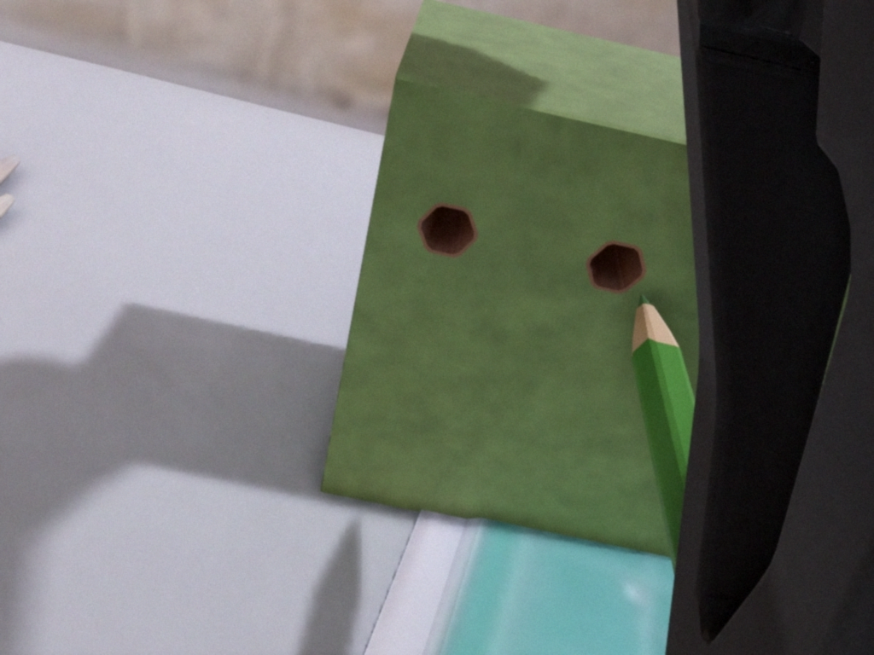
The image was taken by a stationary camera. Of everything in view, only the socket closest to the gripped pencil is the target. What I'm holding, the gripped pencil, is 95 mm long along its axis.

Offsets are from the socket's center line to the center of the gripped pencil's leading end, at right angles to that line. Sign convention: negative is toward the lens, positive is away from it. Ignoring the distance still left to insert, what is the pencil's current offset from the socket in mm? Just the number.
5.4
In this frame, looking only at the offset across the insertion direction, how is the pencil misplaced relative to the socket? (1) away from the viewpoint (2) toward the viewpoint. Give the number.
1
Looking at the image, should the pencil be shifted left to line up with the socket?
Yes
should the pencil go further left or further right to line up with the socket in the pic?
further left
